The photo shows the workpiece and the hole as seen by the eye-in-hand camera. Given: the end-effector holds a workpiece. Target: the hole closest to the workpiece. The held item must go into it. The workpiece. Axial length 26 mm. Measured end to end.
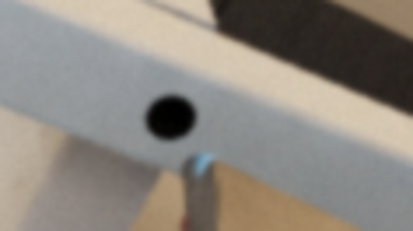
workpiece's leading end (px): [202, 168]
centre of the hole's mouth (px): [170, 117]
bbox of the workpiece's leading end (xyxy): [181, 150, 222, 185]
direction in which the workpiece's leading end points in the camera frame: [-0.08, -0.48, 0.88]
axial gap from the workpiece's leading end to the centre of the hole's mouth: 17.4 mm
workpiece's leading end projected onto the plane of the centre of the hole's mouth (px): [182, 98]
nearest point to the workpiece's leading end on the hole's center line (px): [189, 189]
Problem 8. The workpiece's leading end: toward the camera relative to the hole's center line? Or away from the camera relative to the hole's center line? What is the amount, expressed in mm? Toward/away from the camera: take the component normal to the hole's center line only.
toward, 2.3 mm
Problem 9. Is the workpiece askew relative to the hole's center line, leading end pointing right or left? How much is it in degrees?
Unclear from this view: probably between 14.0° left and 29.0° right. A closer look or another angle would help.
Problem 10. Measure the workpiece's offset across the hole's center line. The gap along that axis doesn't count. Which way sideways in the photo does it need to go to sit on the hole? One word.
left
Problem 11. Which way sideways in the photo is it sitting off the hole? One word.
right
